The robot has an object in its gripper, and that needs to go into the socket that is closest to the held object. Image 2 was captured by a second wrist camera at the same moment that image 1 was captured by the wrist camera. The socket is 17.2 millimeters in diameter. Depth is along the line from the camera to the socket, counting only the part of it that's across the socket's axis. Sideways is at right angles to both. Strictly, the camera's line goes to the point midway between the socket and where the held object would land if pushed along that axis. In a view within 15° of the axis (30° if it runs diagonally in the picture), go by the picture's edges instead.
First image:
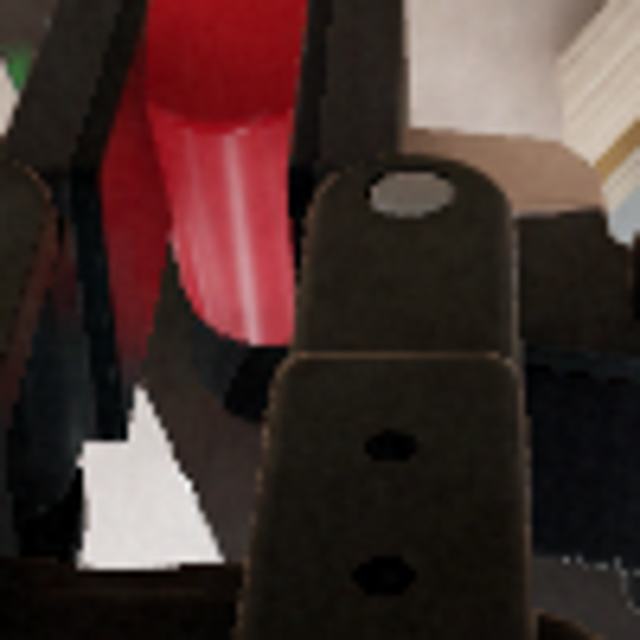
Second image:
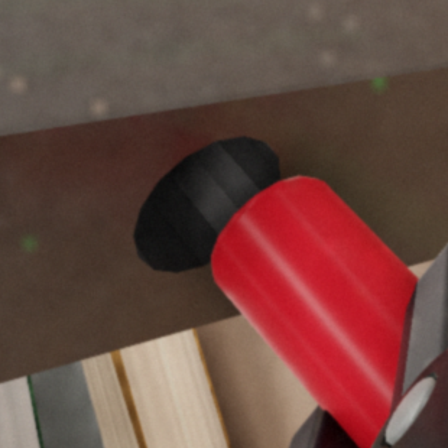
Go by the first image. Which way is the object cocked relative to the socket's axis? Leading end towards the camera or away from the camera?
Towards
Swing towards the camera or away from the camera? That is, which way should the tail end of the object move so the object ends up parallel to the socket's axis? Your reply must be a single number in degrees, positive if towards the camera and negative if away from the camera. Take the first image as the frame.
+6
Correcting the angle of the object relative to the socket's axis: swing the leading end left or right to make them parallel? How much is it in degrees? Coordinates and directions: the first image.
3° right
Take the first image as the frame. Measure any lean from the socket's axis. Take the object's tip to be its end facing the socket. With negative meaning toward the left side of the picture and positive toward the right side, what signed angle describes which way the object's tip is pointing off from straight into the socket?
-3°
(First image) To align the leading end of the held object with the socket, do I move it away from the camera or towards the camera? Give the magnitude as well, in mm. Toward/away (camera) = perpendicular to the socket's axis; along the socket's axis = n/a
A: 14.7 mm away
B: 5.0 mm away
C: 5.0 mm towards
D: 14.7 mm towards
C
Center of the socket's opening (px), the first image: (288, 338)
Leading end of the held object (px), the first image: (271, 275)
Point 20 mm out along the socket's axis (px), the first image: (264, 263)
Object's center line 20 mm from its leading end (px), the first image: (251, 168)
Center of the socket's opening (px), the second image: (209, 206)
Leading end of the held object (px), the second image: (264, 226)
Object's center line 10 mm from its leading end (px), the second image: (325, 292)
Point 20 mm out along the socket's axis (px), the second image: (320, 341)
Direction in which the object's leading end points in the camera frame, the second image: [-0.62, -0.59, 0.53]
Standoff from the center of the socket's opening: 3.6 mm
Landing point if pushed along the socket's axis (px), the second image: (246, 204)
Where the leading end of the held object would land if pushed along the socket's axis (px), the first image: (275, 288)
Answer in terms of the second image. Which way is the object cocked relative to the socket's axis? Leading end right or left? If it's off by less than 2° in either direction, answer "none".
none
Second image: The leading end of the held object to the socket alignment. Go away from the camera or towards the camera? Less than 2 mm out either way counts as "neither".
Towards
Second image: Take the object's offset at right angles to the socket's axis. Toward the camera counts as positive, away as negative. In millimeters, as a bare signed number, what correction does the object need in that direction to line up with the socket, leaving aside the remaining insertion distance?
4.0
